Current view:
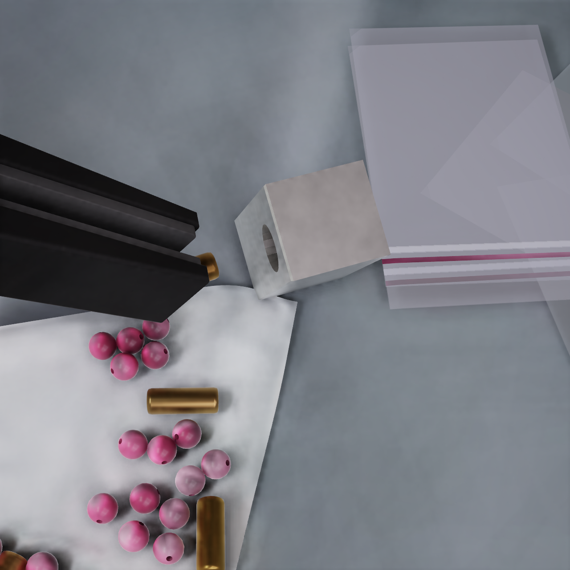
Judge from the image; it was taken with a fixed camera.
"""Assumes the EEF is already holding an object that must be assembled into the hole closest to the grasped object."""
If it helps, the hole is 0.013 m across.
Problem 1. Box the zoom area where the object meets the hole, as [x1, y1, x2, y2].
[180, 210, 290, 320]
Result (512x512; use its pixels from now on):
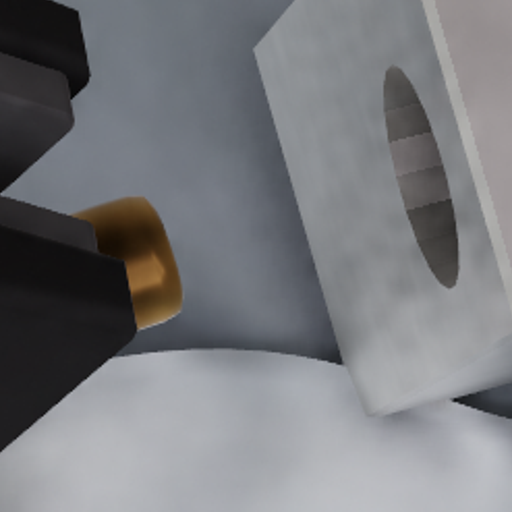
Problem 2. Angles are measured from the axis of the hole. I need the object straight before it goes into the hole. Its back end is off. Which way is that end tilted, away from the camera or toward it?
Away from the camera.
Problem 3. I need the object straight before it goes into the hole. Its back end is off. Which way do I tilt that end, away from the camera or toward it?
Toward the camera.
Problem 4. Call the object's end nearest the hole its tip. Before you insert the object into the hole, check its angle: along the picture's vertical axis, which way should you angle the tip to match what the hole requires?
Down
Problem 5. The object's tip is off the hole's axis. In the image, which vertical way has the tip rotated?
Up
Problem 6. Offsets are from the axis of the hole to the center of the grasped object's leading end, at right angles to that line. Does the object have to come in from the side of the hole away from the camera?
No
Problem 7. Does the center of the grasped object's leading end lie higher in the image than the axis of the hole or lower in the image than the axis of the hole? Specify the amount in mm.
0 mm
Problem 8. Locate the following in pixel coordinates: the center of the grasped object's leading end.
x=167, y=251
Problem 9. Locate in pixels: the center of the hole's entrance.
x=420, y=177
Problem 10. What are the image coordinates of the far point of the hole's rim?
x=397, y=183
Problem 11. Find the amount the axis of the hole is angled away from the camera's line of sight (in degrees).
78
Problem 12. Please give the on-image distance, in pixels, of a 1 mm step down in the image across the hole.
17.6
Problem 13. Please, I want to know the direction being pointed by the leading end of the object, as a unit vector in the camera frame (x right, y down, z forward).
[0.94, -0.31, 0.16]
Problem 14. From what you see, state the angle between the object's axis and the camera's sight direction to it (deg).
84
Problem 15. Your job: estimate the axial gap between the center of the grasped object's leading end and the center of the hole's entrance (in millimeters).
16
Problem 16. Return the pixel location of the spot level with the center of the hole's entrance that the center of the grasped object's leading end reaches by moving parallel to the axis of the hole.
x=433, y=180
